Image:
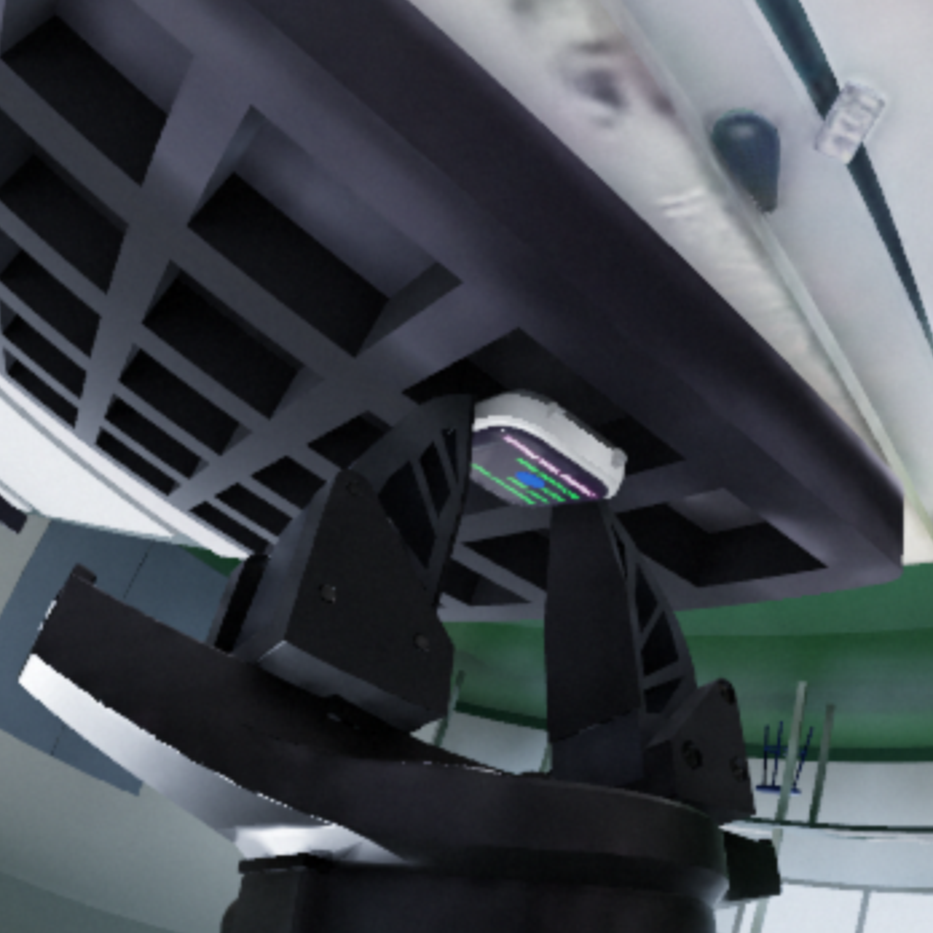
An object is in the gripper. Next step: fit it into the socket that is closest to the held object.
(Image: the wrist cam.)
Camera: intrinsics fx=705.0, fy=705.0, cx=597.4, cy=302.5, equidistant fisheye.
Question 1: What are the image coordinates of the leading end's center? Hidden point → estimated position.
(533, 432)
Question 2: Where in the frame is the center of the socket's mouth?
(537, 426)
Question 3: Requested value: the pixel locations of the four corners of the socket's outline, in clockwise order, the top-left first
(399, 391), (518, 325), (688, 459), (551, 495)
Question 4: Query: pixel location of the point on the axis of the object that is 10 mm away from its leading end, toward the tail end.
(519, 466)
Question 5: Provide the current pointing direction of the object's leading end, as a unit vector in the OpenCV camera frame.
[0.31, -0.75, 0.58]
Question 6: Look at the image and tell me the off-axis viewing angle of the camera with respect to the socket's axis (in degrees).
60.3 degrees
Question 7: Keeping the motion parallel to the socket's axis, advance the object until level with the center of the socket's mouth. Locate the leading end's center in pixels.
(538, 419)
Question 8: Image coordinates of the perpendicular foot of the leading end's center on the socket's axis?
(532, 438)
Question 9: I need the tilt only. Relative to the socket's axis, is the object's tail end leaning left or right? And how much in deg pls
left, 2.5 degrees
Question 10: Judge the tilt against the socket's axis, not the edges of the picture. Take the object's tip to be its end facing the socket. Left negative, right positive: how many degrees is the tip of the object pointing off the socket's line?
2.5°
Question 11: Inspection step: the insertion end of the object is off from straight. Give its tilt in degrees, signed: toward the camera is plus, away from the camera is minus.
5.0°
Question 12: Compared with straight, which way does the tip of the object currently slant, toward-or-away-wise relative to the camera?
Toward the camera
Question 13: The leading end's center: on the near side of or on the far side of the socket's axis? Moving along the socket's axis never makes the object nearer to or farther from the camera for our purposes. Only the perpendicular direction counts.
near side
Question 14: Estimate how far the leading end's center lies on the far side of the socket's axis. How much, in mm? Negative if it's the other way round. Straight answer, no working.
-3.5
